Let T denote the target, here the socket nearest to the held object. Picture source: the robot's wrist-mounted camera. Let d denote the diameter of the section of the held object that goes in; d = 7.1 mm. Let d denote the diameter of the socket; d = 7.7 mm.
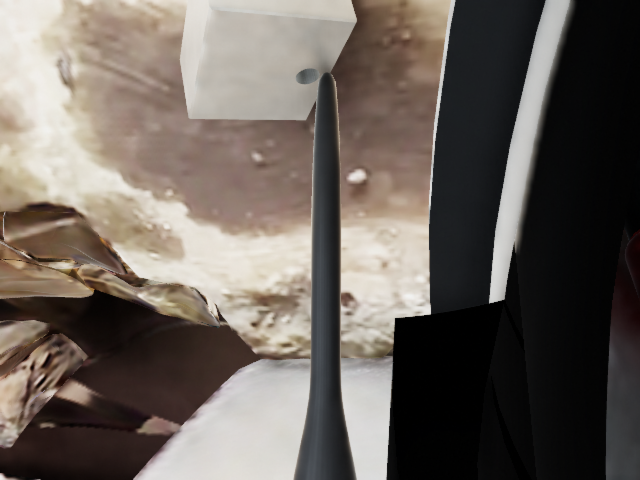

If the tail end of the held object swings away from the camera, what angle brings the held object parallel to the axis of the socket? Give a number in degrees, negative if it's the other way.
12
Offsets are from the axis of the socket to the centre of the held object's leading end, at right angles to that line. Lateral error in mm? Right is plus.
6 mm
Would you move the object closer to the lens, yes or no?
Yes
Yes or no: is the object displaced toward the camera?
No
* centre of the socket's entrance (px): (307, 76)
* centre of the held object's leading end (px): (327, 76)
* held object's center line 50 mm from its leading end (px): (326, 209)
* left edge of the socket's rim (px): (295, 79)
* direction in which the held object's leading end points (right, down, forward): [0.01, -0.87, 0.49]
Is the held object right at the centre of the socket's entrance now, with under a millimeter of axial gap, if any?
yes
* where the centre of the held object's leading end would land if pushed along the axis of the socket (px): (326, 74)
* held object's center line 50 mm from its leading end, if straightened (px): (364, 220)
